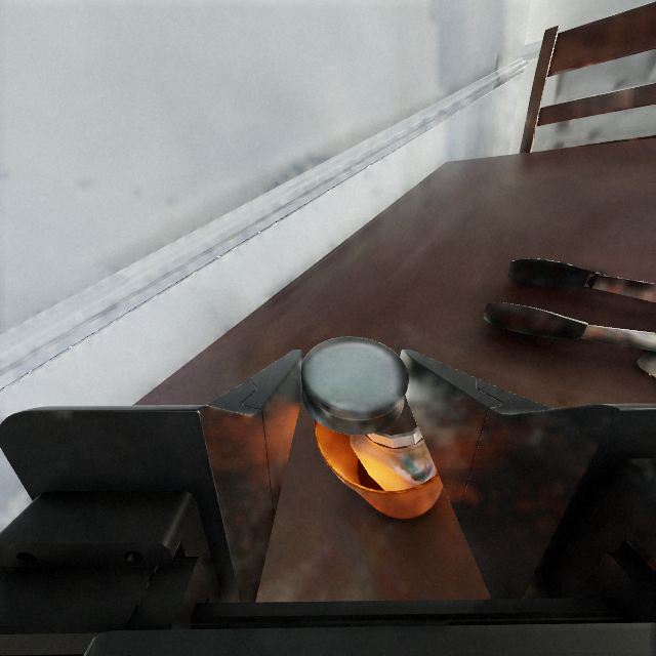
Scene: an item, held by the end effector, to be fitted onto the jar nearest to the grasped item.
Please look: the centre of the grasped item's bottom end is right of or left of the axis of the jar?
Left
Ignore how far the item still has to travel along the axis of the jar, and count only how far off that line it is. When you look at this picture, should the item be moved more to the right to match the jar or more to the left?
right
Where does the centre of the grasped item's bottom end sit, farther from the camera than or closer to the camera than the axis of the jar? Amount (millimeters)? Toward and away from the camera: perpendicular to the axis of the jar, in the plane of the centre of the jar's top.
Closer, 1.9 mm
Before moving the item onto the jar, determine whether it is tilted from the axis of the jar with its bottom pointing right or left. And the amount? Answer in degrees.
Left, 17 degrees
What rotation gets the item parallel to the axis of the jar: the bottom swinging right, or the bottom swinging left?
Right
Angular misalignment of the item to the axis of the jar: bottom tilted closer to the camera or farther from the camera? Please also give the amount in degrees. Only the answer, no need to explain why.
Closer, 6 degrees
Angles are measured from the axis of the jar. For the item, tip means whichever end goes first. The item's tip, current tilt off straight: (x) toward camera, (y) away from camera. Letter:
x
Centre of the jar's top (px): (391, 400)
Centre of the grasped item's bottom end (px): (352, 390)
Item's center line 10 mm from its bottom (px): (353, 372)
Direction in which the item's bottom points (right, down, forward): [-0.01, 0.83, 0.56]
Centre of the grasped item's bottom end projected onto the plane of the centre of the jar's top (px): (360, 411)
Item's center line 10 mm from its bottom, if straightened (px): (346, 375)
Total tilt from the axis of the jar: 18 degrees
